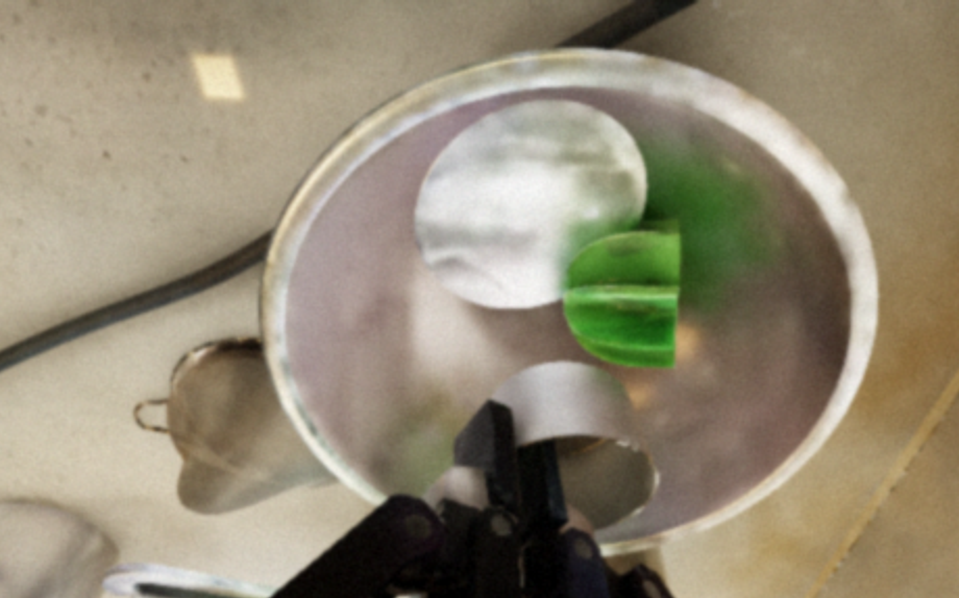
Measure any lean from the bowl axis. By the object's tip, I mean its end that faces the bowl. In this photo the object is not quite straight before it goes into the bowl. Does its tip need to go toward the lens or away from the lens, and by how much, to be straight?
Away from the lens, 7.2°
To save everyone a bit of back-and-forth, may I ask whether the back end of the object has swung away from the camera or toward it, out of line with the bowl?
Away
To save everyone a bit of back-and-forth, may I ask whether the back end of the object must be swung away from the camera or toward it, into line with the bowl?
Toward
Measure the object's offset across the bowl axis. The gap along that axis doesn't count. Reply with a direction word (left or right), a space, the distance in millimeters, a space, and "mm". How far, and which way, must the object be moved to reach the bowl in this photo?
right 2 mm
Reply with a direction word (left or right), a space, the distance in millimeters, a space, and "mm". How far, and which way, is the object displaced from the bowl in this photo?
left 2 mm
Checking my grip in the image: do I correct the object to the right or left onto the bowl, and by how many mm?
Right, 2 mm
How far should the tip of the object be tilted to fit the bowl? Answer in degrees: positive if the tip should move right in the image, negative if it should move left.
+2.3°
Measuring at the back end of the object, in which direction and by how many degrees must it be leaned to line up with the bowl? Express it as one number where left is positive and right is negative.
+2.3°
